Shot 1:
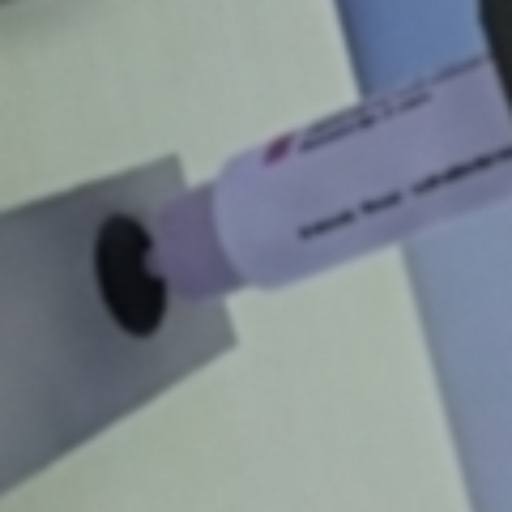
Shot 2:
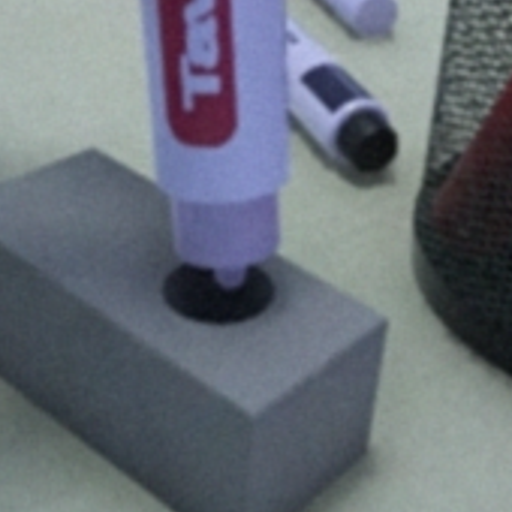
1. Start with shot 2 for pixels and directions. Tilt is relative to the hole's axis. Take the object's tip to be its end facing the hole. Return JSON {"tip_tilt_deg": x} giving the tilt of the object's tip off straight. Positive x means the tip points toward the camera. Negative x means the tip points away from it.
{"tip_tilt_deg": 7.2}
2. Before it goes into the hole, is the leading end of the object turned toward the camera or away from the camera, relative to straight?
toward
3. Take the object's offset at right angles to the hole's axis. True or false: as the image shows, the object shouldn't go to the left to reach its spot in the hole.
False
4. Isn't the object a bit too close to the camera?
Yes
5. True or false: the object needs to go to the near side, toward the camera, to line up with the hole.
False
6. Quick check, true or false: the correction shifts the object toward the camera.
False
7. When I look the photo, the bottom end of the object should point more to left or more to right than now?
left
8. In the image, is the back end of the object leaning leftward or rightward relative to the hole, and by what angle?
Leftward, 6.0°
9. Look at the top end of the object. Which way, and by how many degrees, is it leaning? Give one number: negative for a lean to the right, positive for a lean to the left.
+6.0°
